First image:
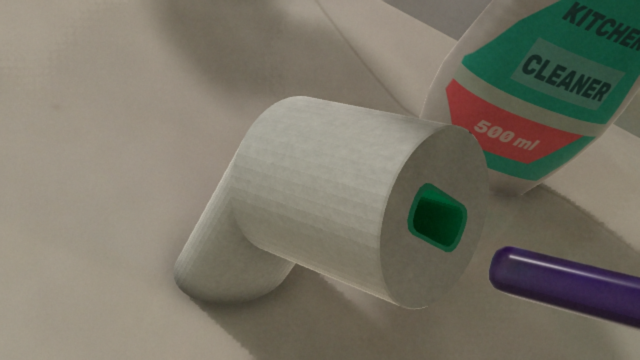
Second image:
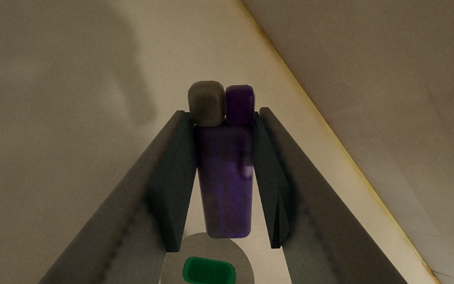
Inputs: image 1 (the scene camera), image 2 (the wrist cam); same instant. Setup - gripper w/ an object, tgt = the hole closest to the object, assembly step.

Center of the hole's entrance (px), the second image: [209, 272]
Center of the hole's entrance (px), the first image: [439, 219]

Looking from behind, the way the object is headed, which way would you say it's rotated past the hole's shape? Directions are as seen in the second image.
Counterclockwise.

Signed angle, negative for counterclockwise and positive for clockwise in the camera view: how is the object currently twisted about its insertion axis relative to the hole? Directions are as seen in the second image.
-3°
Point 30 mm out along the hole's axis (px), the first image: [540, 249]
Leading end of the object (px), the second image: [228, 232]
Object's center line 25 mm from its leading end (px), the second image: [227, 199]

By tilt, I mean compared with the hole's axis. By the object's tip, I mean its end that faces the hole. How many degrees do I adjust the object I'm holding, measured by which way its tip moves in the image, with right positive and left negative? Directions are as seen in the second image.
-13°

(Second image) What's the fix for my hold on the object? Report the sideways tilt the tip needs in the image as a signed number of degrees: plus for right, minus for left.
-13°
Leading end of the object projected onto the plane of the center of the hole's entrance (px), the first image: [418, 242]

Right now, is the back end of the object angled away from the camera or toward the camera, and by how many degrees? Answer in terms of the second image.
Toward the camera, 8 degrees
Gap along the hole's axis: 23.1 mm

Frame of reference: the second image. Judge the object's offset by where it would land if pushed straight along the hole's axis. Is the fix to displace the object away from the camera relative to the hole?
No

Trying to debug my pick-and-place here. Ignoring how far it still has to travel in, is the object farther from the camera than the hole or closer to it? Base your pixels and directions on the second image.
Farther
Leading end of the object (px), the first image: [495, 267]
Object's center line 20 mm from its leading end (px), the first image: [579, 289]
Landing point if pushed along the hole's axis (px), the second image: [220, 259]
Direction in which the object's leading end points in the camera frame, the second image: [0.04, 0.86, 0.51]

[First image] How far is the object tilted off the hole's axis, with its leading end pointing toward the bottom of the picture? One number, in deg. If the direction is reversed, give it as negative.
4

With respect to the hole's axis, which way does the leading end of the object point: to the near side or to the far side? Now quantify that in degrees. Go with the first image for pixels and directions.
Near side, 15 degrees

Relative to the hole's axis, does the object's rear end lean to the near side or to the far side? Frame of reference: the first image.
Far side
